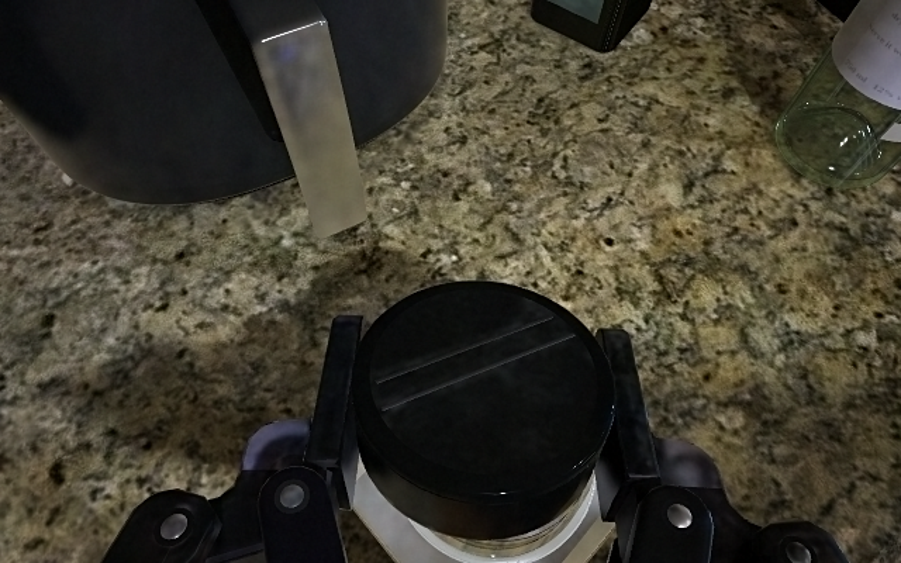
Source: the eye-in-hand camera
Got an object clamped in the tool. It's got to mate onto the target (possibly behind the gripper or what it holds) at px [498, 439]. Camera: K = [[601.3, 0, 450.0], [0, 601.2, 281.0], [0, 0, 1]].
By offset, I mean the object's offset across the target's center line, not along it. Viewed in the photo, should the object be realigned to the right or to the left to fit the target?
Right
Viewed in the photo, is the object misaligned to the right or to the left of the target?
Left
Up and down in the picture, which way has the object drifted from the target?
Up
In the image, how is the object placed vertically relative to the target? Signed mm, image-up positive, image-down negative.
+1.2 mm
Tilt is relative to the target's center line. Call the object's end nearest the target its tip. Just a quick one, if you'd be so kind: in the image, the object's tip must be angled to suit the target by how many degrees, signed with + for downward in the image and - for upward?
-17°
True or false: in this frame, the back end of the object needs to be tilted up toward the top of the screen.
False
